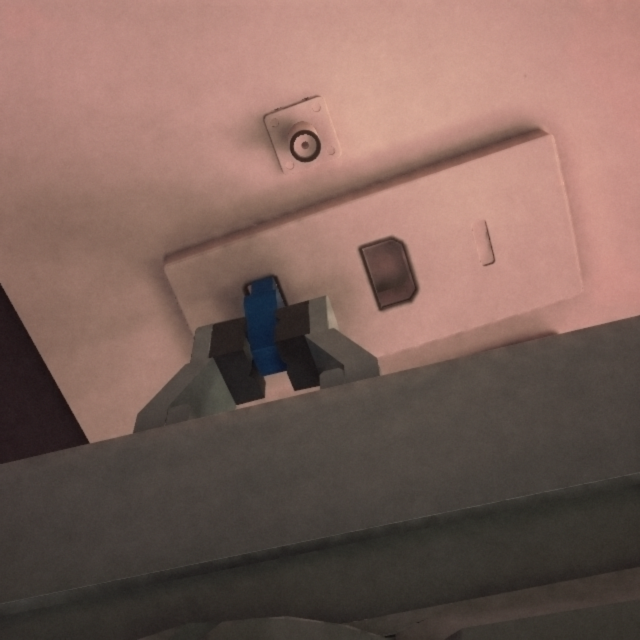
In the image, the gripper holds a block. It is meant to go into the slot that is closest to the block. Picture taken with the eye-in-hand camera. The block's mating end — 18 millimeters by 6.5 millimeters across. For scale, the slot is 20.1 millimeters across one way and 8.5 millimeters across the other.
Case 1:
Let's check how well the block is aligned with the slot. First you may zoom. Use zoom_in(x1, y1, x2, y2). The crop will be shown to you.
zoom_in(200, 230, 370, 400)
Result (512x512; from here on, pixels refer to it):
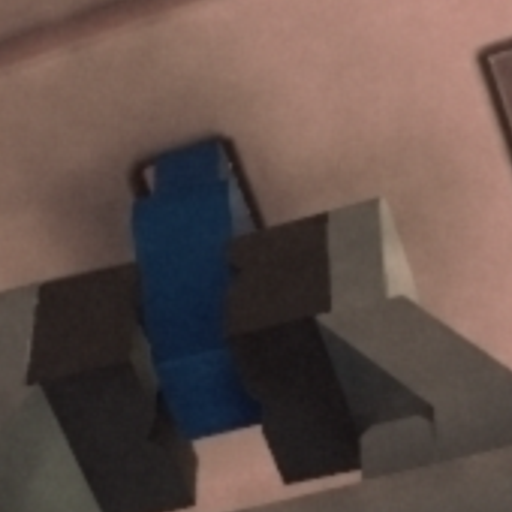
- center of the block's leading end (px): (217, 218)
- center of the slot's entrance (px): (216, 246)
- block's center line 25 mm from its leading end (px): (215, 385)
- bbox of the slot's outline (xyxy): [139, 143, 291, 344]
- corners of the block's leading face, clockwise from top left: (155, 156), (218, 138), (277, 278), (216, 294)
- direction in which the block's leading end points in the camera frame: [-0.04, -0.61, 0.79]
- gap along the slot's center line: 0.0027 m
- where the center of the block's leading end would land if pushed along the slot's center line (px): (218, 208)
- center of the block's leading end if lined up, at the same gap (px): (216, 257)
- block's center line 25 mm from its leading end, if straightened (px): (214, 331)
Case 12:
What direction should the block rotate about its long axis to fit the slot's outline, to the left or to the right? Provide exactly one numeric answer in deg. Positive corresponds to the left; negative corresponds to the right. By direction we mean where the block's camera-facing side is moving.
1
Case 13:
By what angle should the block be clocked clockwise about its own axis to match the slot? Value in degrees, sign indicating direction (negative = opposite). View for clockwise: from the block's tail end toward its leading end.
-1
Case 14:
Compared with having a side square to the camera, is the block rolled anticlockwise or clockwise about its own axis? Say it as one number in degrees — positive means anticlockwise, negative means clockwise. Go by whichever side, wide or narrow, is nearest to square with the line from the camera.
20
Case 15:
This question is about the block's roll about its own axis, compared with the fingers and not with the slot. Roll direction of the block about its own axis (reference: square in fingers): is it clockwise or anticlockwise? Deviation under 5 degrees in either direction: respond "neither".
neither
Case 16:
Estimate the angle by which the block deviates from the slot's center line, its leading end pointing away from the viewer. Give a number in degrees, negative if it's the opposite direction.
-13
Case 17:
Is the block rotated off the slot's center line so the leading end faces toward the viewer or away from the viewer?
toward
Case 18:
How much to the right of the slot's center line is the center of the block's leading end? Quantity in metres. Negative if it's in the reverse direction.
0.0000
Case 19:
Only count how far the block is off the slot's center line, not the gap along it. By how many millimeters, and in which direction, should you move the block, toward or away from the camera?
4.1 mm away from the camera
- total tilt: 13 degrees
